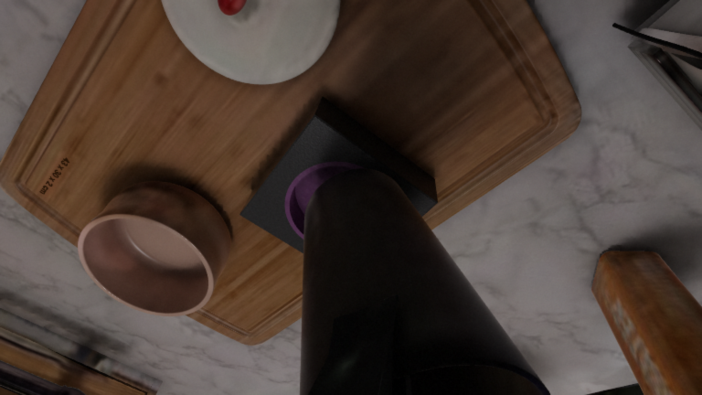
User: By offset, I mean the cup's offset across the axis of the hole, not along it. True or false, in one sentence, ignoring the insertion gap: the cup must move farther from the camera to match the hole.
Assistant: True, it must move farther from the camera.
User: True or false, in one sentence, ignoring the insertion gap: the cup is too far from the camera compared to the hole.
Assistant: False, it is not too far from the camera.
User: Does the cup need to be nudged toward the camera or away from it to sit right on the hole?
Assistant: Away from it
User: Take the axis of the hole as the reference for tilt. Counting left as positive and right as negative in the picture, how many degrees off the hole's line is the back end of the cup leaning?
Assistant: -12°
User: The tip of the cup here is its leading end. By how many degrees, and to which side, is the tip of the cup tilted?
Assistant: 12° to the left
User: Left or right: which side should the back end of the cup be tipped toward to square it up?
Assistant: Left
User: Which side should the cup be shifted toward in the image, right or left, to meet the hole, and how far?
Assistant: Left, 13.2 mm
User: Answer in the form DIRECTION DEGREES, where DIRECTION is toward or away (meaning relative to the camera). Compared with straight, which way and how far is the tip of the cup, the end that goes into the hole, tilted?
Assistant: away 9
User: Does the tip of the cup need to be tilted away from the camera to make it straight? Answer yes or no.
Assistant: no
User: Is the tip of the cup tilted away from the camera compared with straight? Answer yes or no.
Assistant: yes
